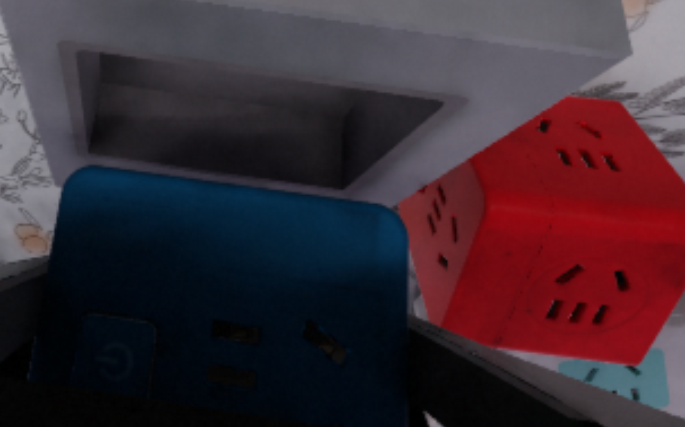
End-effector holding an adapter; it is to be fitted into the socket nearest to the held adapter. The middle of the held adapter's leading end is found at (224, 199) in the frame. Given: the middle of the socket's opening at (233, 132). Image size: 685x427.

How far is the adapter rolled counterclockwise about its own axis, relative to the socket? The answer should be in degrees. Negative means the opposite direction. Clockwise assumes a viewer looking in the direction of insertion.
3
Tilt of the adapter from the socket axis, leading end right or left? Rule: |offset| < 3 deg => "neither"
neither
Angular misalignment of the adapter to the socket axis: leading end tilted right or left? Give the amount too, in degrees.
Right, 1 deg
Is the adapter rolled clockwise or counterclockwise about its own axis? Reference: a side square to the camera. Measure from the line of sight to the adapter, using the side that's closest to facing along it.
Clockwise
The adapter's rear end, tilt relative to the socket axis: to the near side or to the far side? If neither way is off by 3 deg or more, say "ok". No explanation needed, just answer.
Far side
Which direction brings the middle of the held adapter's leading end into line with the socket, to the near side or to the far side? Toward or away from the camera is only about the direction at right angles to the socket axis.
Near side
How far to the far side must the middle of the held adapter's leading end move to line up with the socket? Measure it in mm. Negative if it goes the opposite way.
-6.6
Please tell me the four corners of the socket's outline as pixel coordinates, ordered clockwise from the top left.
(74, 48), (448, 101), (343, 190), (88, 153)
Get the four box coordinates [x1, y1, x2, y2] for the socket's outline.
[74, 48, 448, 190]
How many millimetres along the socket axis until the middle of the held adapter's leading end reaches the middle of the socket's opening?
12.5 mm
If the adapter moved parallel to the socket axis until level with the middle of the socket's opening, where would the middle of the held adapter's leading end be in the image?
(229, 141)
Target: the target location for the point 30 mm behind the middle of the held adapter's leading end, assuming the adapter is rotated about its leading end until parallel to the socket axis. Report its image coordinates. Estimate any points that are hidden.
(211, 357)
